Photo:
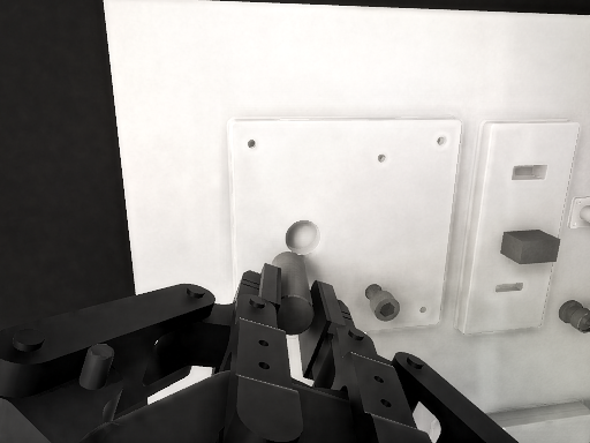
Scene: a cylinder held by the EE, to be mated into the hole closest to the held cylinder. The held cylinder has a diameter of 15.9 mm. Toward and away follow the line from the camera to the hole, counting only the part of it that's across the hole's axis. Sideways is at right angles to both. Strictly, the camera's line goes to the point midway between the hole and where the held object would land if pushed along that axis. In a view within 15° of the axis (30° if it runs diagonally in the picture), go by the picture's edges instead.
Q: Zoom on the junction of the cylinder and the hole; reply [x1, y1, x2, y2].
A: [180, 200, 340, 360]
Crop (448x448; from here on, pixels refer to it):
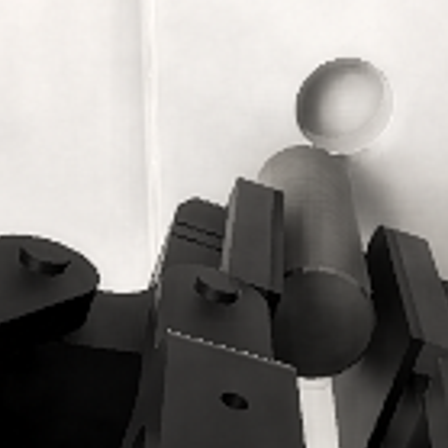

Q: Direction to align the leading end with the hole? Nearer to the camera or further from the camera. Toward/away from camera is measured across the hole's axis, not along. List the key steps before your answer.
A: Leading end at (302, 189), hole at (344, 106)
Gap along the axis ≈ 9.6 mm
Pushed straight in, it lands at (293, 167)
Its miss has a component of 30.7 px further from the camera
Scale that way ≈ 5.31 px/mm
Offset = 30.7 / 5.31 = 5.8 mm
Answer: Nearer

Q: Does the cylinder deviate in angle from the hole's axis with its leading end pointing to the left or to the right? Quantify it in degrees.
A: 6 deg right

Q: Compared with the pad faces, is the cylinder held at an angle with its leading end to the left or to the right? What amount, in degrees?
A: 0 deg

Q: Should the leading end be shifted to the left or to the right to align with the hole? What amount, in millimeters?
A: 12.8 mm right

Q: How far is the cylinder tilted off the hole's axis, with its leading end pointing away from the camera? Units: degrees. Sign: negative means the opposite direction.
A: 6

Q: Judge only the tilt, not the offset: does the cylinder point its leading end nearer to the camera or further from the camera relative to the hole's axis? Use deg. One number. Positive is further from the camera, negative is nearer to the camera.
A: 6

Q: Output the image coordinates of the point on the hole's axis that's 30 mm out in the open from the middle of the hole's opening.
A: (385, 172)

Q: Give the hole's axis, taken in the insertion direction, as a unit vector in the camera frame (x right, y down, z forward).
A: [-0.19, -0.30, 0.94]

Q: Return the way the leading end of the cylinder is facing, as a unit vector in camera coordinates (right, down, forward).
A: [-0.04, -0.25, 0.97]
